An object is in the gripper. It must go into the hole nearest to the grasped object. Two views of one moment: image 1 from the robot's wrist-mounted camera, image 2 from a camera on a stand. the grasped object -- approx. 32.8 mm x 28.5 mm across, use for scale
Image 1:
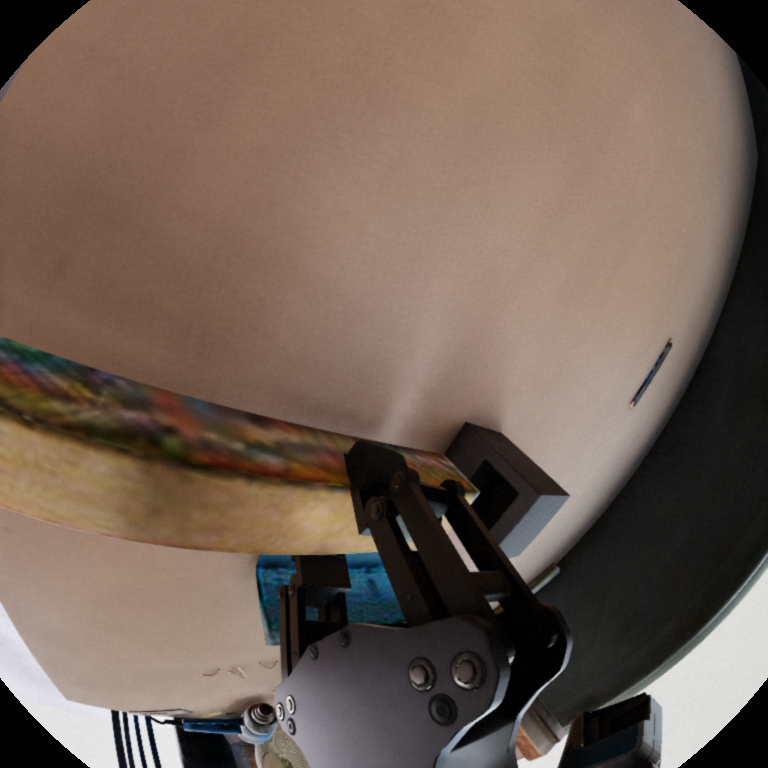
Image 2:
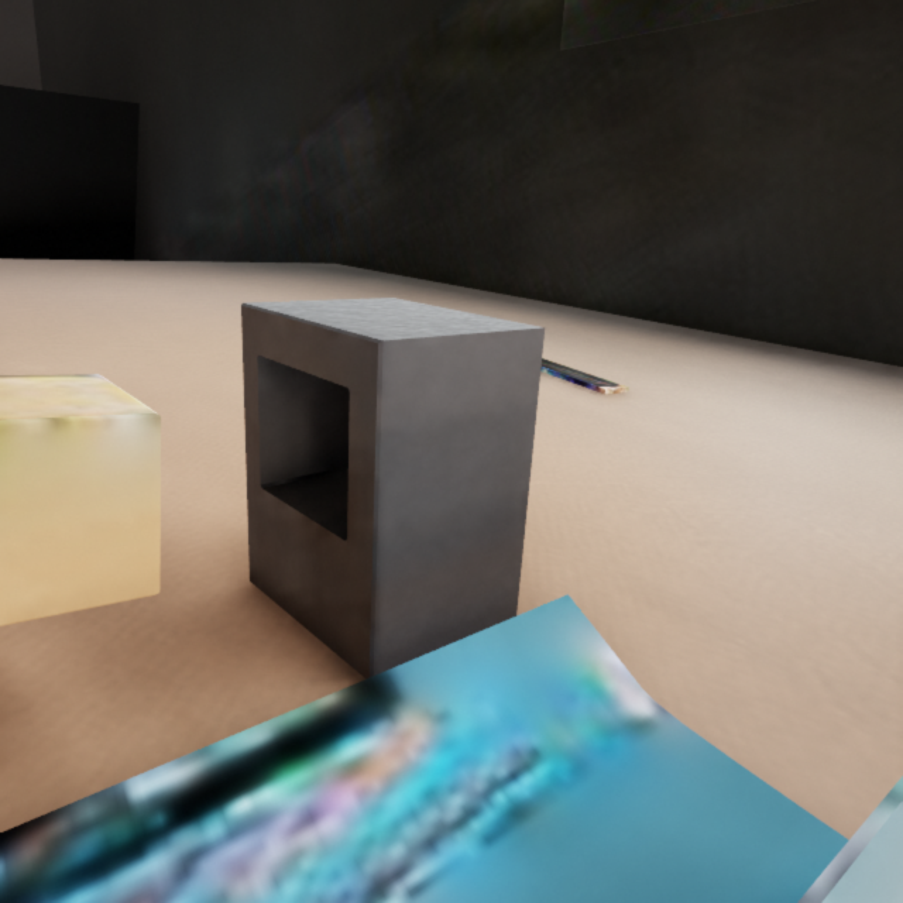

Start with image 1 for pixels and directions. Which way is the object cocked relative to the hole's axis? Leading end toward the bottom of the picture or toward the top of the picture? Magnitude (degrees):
1° up

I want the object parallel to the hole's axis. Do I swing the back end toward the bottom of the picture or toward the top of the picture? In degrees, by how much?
1° up

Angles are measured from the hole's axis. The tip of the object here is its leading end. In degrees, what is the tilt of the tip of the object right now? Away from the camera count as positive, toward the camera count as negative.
+5°

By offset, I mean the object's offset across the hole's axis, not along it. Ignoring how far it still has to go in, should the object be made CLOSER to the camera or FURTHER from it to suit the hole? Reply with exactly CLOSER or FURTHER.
CLOSER

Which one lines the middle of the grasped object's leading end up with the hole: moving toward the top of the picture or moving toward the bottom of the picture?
up
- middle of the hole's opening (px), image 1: (483, 499)
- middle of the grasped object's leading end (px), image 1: (440, 499)
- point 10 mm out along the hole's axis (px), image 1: (471, 499)
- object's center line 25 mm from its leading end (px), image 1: (402, 498)
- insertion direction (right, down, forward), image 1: [0.79, 0.27, 0.55]
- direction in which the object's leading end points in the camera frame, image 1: [0.74, 0.26, 0.62]
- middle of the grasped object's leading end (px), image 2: (130, 476)
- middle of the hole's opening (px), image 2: (299, 443)
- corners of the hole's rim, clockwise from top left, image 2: (257, 354), (349, 388), (347, 542), (260, 487)
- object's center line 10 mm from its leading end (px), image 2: (63, 483)
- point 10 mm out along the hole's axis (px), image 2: (252, 452)
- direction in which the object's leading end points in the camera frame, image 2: [0.76, -0.08, 0.64]
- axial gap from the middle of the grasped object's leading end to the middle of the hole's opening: 32.4 mm
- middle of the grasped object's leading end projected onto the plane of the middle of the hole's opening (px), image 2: (302, 445)
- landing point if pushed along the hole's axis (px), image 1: (481, 501)
